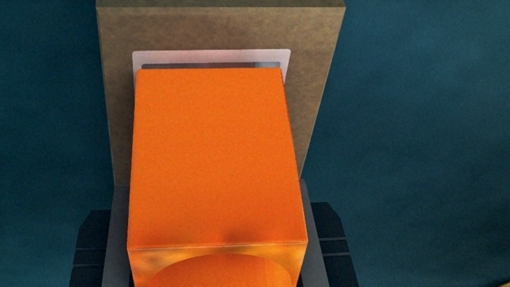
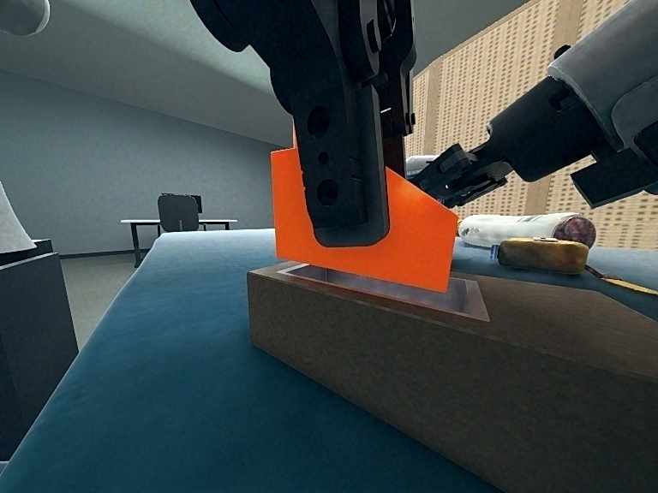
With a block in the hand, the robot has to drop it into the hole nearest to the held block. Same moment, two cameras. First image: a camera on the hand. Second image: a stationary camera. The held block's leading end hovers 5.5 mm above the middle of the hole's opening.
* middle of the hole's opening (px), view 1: (205, 155)
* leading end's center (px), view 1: (209, 158)
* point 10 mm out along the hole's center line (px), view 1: (209, 186)
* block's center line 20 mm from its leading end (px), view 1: (212, 230)
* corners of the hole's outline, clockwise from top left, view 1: (141, 63), (281, 61), (251, 220), (147, 227)
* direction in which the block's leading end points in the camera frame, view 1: [-0.08, -0.78, 0.62]
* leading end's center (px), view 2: (357, 260)
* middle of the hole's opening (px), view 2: (369, 276)
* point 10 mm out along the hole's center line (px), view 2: (370, 251)
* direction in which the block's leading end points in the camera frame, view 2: [-0.01, 0.97, 0.23]
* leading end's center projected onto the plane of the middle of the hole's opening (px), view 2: (357, 273)
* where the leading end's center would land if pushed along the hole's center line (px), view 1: (206, 141)
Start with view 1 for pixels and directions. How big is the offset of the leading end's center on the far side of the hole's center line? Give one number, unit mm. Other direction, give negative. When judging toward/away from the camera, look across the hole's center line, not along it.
-5.4
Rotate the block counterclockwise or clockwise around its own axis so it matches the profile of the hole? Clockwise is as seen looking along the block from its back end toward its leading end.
clockwise
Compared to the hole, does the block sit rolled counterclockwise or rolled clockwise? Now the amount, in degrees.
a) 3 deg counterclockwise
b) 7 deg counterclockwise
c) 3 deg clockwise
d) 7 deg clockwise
a
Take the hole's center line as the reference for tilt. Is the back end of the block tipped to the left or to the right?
left
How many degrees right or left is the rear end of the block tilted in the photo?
4° left.
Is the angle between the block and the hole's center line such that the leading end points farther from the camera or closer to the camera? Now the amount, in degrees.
2 deg closer
